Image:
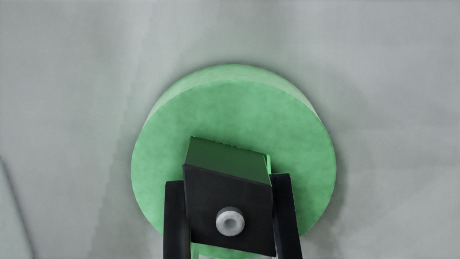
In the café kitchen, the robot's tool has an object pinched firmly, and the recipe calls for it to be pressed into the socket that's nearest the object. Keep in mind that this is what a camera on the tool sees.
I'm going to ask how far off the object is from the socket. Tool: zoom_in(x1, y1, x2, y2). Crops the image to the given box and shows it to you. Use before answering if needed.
zoom_in(140, 79, 320, 259)
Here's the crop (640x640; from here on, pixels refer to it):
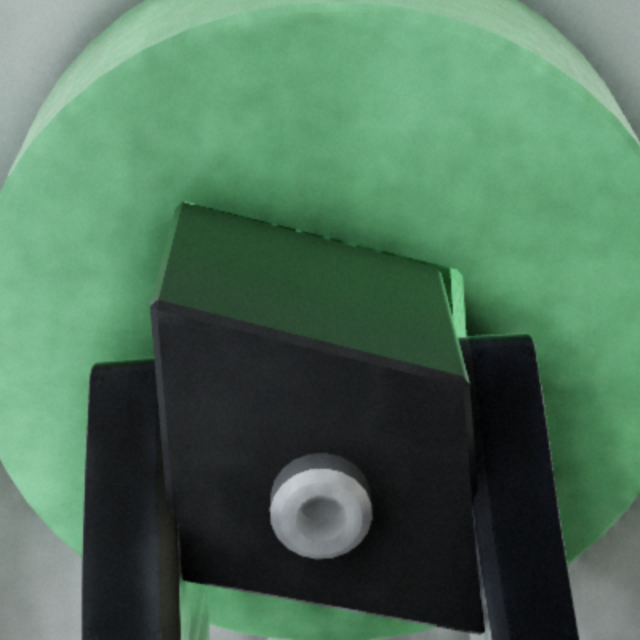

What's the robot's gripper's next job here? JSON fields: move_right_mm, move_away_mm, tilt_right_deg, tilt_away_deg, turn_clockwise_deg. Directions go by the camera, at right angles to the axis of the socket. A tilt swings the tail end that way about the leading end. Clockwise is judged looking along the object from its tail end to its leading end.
{"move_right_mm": 1.1, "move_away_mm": 2.6, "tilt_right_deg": 0, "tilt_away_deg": 6, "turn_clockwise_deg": 0}
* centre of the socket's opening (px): (333, 357)
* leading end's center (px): (321, 348)
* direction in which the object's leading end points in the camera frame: [-0.01, -0.30, 0.95]
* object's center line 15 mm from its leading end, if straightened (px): (324, 435)
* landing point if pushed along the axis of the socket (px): (321, 334)
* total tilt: 6°
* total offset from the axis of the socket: 2.8 mm
